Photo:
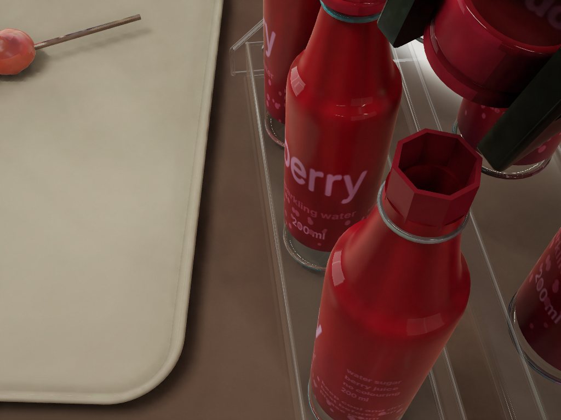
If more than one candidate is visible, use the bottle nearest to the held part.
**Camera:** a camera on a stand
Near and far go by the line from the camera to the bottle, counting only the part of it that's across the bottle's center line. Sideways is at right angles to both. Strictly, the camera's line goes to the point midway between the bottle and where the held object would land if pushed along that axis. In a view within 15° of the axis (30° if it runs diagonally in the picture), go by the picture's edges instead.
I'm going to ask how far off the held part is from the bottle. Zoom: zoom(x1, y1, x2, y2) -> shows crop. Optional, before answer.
zoom(231, 0, 561, 330)
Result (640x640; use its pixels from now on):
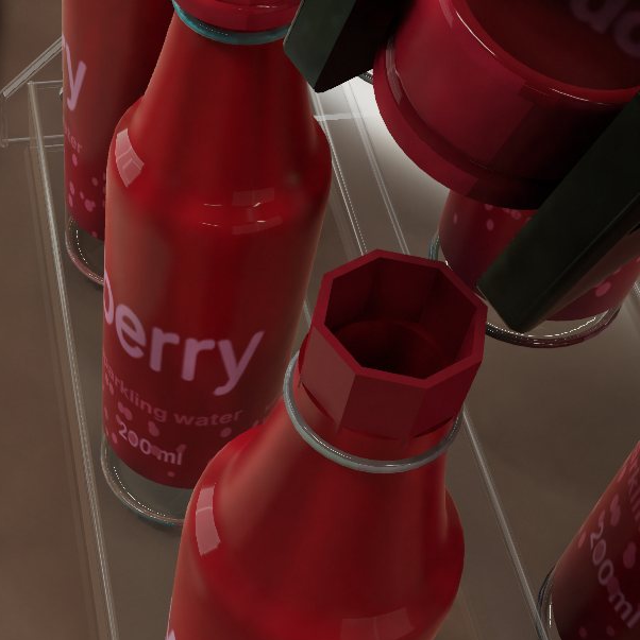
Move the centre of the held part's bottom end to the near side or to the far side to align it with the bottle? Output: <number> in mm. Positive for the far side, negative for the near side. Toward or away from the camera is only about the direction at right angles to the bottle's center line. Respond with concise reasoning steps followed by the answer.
Lower end at [499, 98], bottle at [401, 316]
Gap along the axis ≈ 36.1 mm
Pushed straight on, it lands at [424, 303]
Its miss has a component of 19.2 px to the far side
Scale that way ≈ 5.63 px/mm
Offset = 19.2 / 5.63 = 3.4 mm
=> -3.4
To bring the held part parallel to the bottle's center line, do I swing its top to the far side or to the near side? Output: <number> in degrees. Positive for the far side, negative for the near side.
7
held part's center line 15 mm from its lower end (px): [564, 5]
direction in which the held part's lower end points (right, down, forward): [-0.14, 0.39, 0.91]
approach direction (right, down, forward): [-0.01, 0.56, 0.83]
